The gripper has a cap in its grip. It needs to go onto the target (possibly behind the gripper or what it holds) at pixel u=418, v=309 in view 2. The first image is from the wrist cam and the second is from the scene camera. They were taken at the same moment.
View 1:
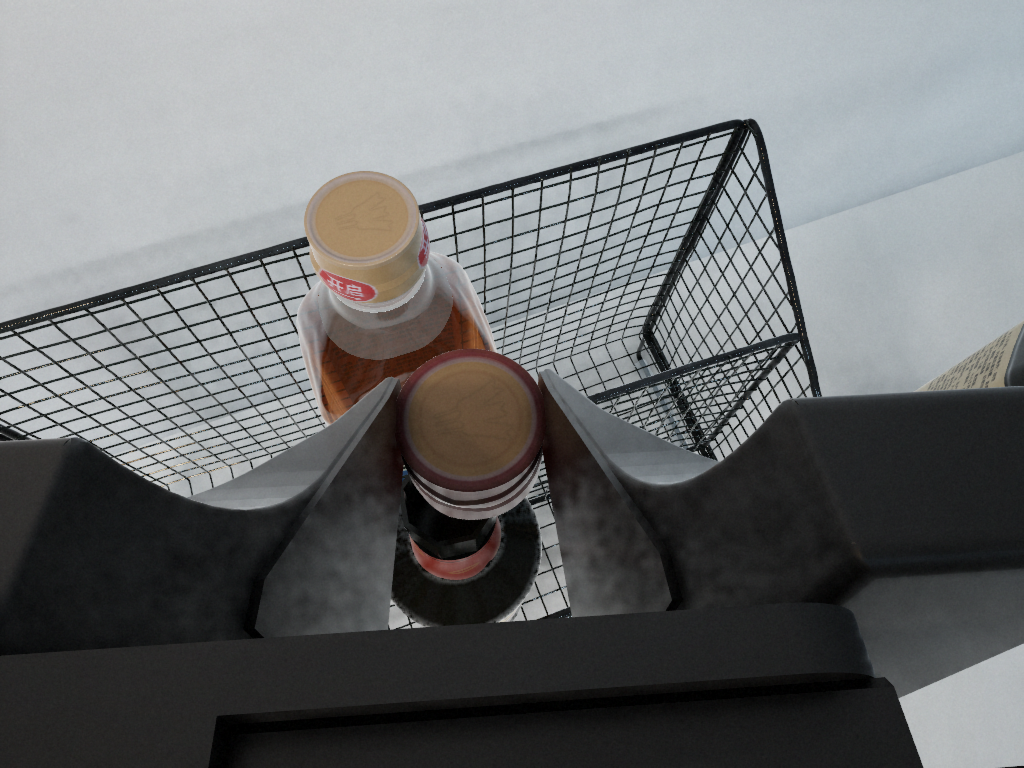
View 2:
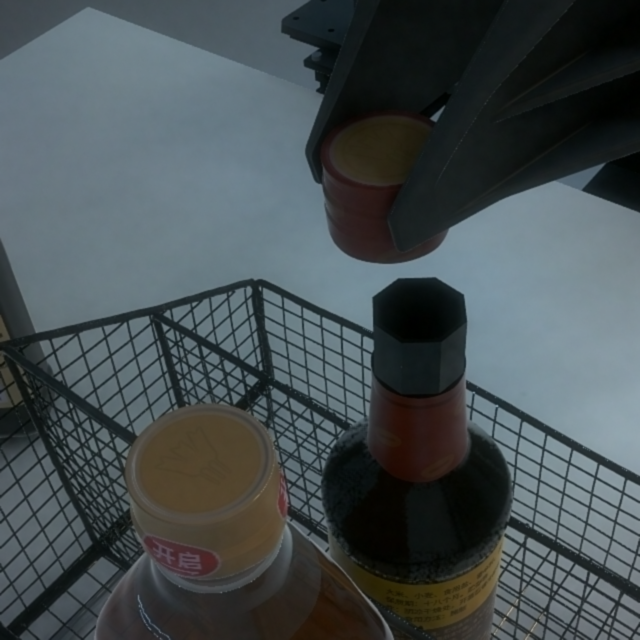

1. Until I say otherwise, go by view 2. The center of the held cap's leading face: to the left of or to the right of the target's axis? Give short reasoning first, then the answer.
Bottom at (389, 225), target at (418, 309)
Gap along the axis ≈ 26.0 mm
Pushed straight on, it lands at (390, 298)
Its miss has a component of 28.5 px to the left
Scale that way ≈ 3.68 px/mm
Offset = 28.5 / 3.68 = 7.7 mm
=> left

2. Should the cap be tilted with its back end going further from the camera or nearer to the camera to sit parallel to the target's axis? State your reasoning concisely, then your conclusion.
If it were straight, the cap would be seen about 50° from end-on
It's seen about 48° from end-on
Its back end leans 50 - 48 = 2° nearer to the camera, so its bottom points further from the camera
=> further

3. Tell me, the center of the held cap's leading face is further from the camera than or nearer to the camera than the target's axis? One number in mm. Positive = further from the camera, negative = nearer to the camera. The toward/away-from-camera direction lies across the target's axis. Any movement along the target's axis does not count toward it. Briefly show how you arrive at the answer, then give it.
View 2: bottom at (389, 225), target at (418, 309)
View 1: bottom at (474, 454), target at (447, 496)
Let g be the gap along the axis, d the offset away from view 2's camera, and s the offset to the right in view 2
s ≈ -7.7 mm
In view 2 it looks 21.3 mm out along the axis: 0.71 g + 0.7 d + 0.01 s = 21.3
In view 1 it looks 7.7 mm out along the axis: 0.23 g - 0.76 d - 0.61 s = 7.7
Solving: g = 26.2 mm, d = 4.0 mm
=> +4.0

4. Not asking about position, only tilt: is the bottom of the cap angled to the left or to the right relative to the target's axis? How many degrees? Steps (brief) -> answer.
Bottom at (389, 225)
20 mm back along its center line: (386, 163)
If it were straight, that would be at (388, 161)
The difference has a component of 1.8 px to the left
At about 4.15 px/mm, that's 1.8 / 4.15 = 0.4 mm
Its back end leans asin(0.4 / 20) = 1° that way, so its bottom points to the right
=> right, 1 deg
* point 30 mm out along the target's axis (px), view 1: (439, 466)
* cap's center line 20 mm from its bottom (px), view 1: (470, 424)
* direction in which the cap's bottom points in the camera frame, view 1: [-0.01, 0.42, 0.91]
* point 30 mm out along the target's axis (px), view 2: (420, 223)
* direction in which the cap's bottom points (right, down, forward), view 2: [0.08, 0.68, 0.73]
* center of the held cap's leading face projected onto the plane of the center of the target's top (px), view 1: (476, 482)
